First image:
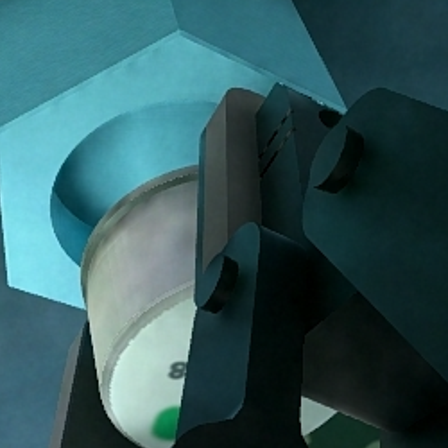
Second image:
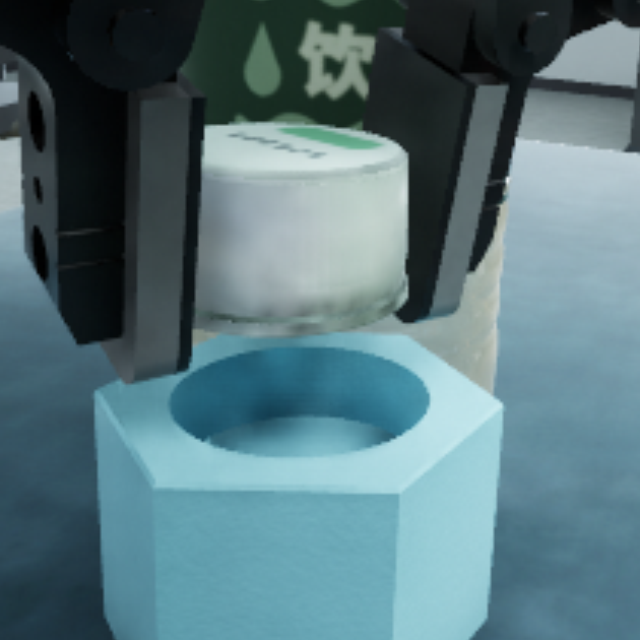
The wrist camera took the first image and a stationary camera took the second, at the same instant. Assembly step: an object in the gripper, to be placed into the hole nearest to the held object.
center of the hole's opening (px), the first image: (174, 202)
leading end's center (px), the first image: (208, 262)
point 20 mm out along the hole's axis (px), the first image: (197, 299)
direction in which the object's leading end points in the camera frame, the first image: [-0.20, -0.59, 0.78]
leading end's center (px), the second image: (281, 291)
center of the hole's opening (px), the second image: (303, 395)
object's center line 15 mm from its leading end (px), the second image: (281, 183)
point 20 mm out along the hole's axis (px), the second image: (305, 259)
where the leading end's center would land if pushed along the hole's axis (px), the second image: (280, 397)
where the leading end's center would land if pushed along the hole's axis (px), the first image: (189, 189)
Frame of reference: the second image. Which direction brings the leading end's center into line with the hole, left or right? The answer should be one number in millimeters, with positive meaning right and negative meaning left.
+3.0
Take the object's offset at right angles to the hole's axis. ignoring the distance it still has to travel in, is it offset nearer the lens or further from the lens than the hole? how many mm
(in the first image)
nearer the lens, 1.7 mm
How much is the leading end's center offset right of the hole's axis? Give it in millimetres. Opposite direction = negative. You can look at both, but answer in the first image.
+2.6
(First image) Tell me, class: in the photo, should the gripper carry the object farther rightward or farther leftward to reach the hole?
It should carry it farther leftward.
